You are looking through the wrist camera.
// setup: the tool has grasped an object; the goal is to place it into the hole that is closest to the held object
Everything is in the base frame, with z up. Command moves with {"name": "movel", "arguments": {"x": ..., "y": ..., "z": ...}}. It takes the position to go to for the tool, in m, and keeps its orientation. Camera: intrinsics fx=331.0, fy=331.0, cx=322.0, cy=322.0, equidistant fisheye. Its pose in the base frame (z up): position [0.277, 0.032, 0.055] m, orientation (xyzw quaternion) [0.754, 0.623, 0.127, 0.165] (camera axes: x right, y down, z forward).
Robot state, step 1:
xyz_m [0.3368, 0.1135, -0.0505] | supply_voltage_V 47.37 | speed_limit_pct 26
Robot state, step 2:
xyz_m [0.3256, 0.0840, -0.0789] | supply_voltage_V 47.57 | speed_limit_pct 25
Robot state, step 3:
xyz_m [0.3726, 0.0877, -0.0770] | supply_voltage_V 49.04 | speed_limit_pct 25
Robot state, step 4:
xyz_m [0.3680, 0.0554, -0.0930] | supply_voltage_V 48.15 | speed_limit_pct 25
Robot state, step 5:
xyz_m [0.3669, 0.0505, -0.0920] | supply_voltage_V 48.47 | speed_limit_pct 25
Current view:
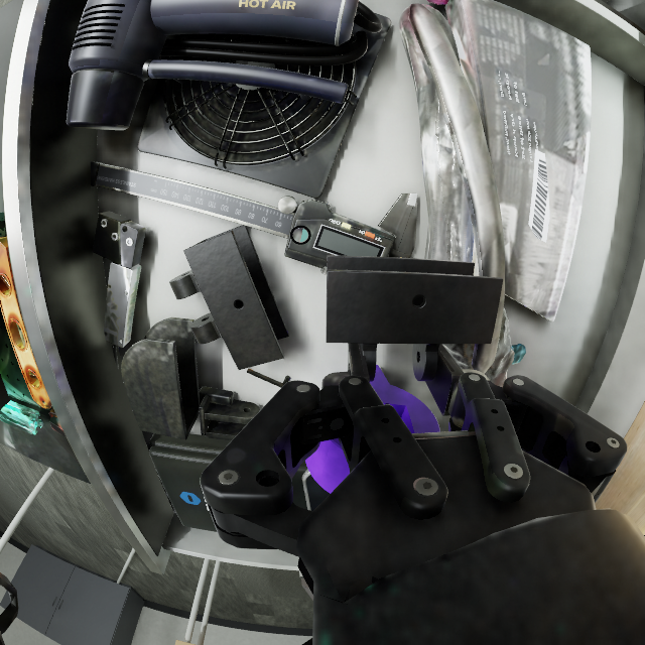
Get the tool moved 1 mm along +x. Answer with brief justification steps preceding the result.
Now at [0.3669, 0.0505, -0.0920]
Move by [0.0010, 0.0000, 0.0000]
x: 0.3669 + 0.0010 = 0.3679
y: 0.0505 + 0.0000 = 0.0505
z: -0.0920 + 0.0000 = -0.0920
So: {"name": "movel", "arguments": {"x": 0.3679, "y": 0.0505, "z": -0.0920}}
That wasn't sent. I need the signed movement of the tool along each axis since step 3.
[-0.0057, -0.0372, -0.0150]
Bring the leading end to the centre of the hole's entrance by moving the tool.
{"name": "movel", "arguments": {"x": 0.3941, "y": 0.0412, "z": -0.0959}}
